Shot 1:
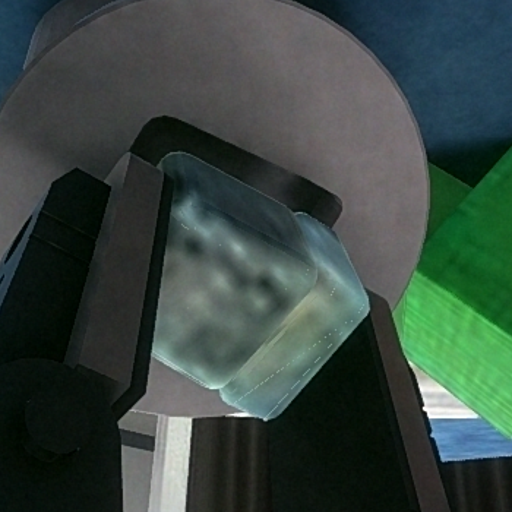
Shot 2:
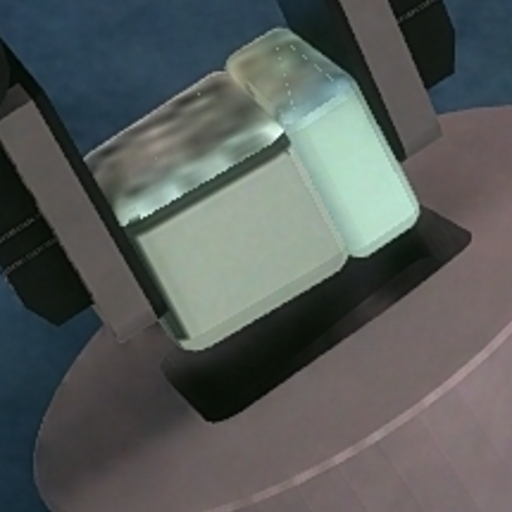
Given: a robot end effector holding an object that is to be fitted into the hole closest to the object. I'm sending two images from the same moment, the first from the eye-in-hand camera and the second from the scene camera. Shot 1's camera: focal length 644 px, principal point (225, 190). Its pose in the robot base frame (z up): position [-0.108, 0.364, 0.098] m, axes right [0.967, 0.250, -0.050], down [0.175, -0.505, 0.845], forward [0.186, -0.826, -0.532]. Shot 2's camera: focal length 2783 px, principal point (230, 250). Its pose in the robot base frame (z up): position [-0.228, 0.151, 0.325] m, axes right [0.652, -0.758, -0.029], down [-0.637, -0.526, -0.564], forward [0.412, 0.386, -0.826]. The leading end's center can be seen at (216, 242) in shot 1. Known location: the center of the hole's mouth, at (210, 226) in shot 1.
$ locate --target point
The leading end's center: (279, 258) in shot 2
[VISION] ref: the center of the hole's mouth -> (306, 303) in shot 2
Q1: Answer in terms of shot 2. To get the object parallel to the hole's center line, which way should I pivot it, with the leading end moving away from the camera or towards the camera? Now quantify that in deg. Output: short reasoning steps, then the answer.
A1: If it were straight, the object would be seen about 67° from end-on
It's seen about 63° from end-on
Its rear end leans 67 - 63 = 4° towards the camera, so its leading end points away from the camera
Answer: towards, 4°

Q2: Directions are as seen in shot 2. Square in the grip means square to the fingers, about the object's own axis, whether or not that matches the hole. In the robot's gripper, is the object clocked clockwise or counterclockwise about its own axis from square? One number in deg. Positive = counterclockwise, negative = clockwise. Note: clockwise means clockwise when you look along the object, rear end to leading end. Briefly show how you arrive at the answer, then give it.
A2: Across its leading end, its midline runs from (165, 330) to (392, 187)
Square in the fingers, that would run from (166, 331) to (391, 186)
So it's rolled about 1° clockwise
Answer: -1

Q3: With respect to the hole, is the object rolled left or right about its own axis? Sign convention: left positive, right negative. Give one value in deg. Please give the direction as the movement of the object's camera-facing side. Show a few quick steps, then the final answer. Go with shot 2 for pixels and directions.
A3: Across its leading end, its midline runs from (165, 330) to (392, 187)
Matched to the hole, that would run from (168, 333) to (388, 184)
So it's rolled about 4° left
Answer: 4

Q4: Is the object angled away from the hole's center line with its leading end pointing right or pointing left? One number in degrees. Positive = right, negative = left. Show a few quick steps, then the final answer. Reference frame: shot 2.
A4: Leading end at (279, 258)
20 mm back along its center line: (204, 125)
If it were straight, that would be at (192, 126)
The difference has a component of 11.2 px right
At about 8.61 px/mm, that's 11.2 / 8.61 = 1.3 mm
Its rear end leans asin(1.3 / 20) = 4° that way, so its leading end points left
Answer: -4
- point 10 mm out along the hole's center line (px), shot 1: (217, 250)
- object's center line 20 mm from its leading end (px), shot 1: (232, 316)
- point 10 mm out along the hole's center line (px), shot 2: (264, 239)
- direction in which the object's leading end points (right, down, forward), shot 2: [0.44, 0.78, 0.45]
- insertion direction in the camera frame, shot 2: [0.51, 0.77, 0.38]
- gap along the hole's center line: 6.8 mm
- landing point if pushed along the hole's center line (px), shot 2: (308, 302)
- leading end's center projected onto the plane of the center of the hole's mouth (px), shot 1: (211, 227)

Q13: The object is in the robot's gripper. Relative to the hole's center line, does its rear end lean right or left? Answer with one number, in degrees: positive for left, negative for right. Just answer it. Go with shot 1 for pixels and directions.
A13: 2
